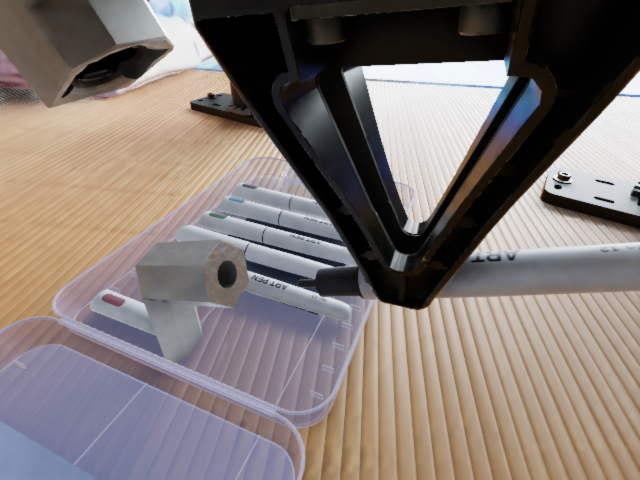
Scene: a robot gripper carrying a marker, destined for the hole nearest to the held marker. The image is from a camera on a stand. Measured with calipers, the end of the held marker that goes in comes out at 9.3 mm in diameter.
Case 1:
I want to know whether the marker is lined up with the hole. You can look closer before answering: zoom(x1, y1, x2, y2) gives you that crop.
zoom(120, 150, 360, 390)
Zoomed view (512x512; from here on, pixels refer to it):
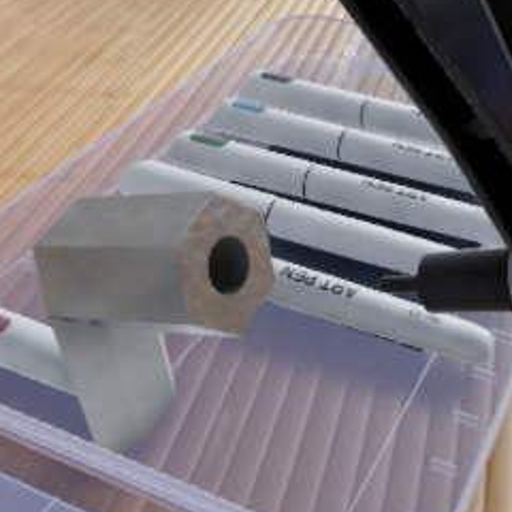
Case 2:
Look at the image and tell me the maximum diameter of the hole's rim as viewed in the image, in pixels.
59 px
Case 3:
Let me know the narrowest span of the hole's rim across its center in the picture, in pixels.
41 px
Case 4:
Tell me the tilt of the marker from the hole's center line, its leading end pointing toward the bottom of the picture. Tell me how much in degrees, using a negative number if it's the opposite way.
4
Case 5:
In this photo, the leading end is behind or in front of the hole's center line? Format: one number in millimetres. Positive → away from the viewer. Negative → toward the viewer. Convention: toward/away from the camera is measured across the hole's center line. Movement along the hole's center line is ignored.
-1.0
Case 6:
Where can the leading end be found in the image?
(380, 285)
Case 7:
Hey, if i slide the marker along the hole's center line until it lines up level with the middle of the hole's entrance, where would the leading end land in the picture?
(224, 281)
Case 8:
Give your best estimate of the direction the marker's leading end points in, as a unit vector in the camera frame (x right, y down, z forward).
[-0.86, 0.11, 0.51]
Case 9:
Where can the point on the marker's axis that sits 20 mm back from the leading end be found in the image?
(496, 278)
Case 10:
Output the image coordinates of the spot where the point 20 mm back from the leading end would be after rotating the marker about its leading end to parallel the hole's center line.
(499, 288)
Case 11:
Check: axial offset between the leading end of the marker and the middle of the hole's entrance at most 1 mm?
No
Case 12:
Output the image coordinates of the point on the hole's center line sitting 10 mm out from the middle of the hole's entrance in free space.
(274, 265)
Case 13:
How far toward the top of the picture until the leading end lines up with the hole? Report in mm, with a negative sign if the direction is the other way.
2.8
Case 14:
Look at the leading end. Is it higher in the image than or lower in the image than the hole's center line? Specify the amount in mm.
Lower, 2.8 mm
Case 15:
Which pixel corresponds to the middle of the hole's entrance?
(229, 265)
